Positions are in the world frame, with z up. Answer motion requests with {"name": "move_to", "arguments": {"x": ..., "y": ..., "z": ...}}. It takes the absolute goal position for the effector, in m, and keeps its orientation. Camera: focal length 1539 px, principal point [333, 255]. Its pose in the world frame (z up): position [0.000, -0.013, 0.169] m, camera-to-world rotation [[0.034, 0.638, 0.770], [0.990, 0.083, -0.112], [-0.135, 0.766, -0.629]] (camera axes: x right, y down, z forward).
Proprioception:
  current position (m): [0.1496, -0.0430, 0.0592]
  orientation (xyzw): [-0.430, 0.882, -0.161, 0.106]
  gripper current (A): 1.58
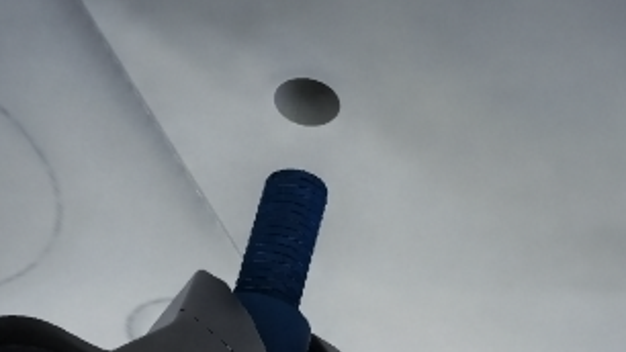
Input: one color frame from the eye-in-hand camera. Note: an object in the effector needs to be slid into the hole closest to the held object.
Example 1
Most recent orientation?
[-0.430, 0.882, -0.161, 0.106]
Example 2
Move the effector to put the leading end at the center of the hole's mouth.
{"name": "move_to", "arguments": {"x": 0.1540, "y": -0.0449, "z": 0.0397}}
